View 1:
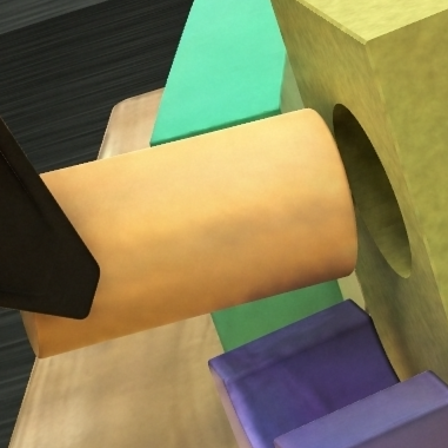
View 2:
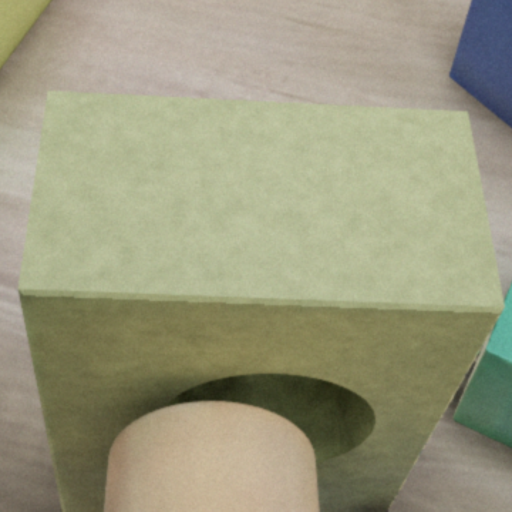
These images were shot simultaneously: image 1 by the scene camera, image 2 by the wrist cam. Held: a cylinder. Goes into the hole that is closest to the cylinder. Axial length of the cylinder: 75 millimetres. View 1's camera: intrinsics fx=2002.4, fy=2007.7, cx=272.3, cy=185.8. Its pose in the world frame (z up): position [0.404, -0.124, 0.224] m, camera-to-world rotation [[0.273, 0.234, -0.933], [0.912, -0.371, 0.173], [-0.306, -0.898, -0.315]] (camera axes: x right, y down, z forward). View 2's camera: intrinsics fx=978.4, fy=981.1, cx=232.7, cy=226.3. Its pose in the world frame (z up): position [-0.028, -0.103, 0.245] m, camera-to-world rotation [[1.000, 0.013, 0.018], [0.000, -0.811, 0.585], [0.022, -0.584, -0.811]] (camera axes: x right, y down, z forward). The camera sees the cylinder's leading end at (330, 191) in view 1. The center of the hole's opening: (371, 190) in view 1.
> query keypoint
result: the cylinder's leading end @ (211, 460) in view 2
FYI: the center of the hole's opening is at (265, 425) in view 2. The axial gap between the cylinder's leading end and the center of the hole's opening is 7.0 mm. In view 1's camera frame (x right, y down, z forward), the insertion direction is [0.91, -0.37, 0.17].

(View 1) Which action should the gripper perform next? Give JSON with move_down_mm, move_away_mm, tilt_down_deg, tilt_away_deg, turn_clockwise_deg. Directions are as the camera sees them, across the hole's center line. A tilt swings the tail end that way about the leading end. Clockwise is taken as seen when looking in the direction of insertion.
{"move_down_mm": 3.5, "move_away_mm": -9.7, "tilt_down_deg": 8, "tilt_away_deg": 3, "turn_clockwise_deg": 0}
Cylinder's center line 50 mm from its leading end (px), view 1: (123, 242)
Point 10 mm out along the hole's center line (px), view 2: (266, 476)
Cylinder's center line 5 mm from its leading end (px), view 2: (210, 484)
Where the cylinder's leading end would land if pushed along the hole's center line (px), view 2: (211, 425)
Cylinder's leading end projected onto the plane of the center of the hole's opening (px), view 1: (357, 180)
